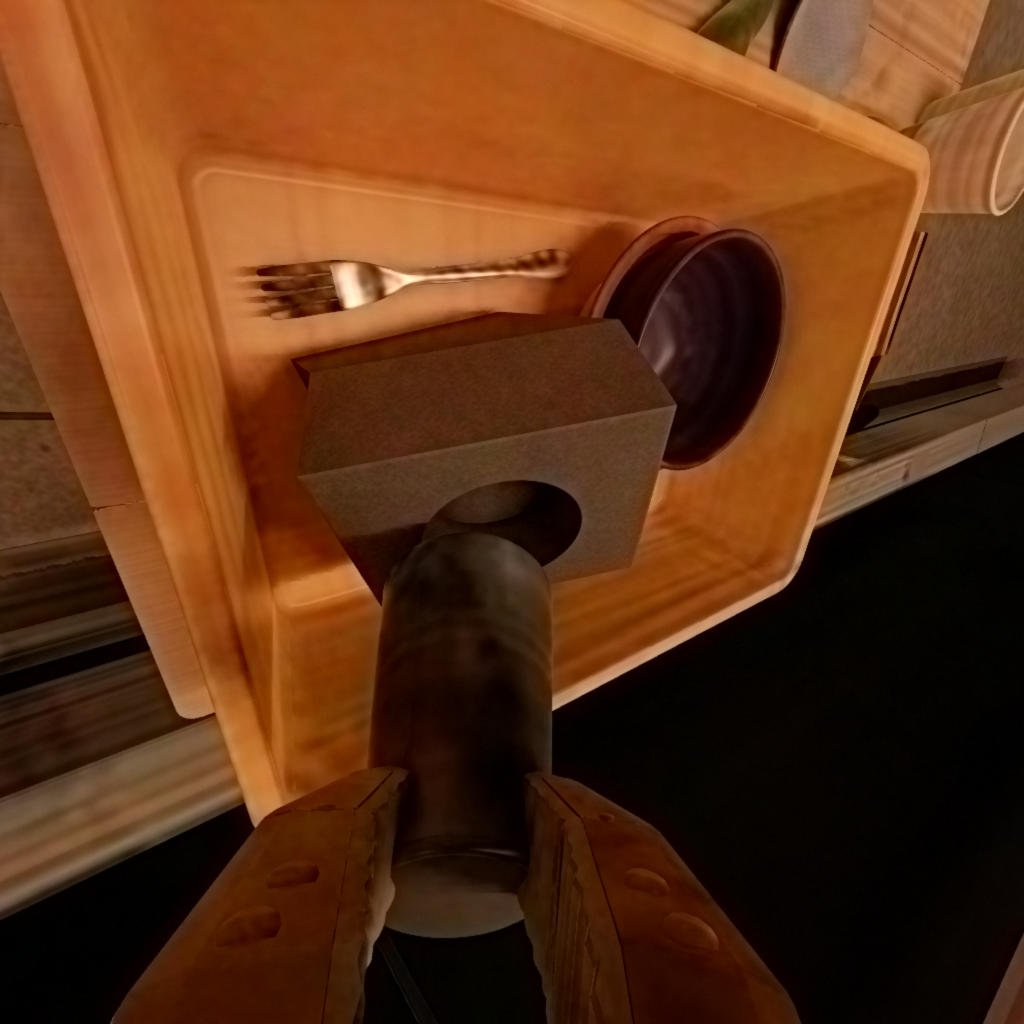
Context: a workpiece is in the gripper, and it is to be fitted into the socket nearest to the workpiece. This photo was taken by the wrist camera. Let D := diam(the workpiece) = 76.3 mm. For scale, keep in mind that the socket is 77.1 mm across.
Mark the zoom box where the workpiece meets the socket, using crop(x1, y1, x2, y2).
crop(80, 404, 700, 1024)
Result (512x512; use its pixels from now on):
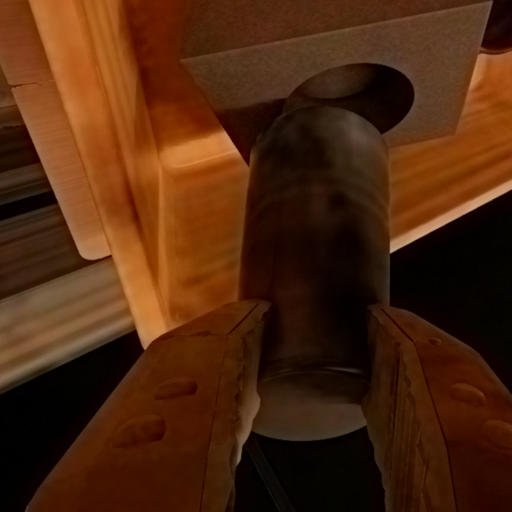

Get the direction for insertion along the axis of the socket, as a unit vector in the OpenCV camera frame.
[-0.20, -0.77, 0.61]

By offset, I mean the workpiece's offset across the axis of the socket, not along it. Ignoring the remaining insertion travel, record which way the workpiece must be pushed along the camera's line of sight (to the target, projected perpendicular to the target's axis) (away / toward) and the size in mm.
Toward, 8.9 mm

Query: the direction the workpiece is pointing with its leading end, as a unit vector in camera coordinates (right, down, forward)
[-0.05, -0.49, 0.87]

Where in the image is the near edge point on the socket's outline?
[344, 64]

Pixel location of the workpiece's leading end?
[321, 165]

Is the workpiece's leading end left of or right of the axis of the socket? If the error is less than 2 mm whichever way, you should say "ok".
left

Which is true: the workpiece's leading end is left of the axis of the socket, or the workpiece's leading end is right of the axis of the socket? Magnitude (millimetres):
left, 21.4 mm

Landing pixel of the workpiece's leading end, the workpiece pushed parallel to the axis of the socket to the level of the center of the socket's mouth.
[314, 126]

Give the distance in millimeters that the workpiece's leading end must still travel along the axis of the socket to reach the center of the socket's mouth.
25.5 mm

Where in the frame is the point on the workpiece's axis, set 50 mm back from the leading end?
[317, 243]

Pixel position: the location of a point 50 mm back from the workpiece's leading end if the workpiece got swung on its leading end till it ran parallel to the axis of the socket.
[336, 262]

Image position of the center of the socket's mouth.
[349, 110]

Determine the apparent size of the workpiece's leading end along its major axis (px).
139 px

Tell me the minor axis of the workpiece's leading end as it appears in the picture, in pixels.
110 px

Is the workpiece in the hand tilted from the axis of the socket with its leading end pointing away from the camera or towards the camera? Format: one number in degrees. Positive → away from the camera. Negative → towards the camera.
23

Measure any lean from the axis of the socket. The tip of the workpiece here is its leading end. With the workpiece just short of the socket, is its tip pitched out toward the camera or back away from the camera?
Back away from the camera

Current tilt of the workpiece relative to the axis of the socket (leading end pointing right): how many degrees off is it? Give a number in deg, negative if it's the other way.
6

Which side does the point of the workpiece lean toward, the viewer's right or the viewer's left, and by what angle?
The viewer's right, 6°

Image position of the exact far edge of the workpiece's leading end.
[329, 214]
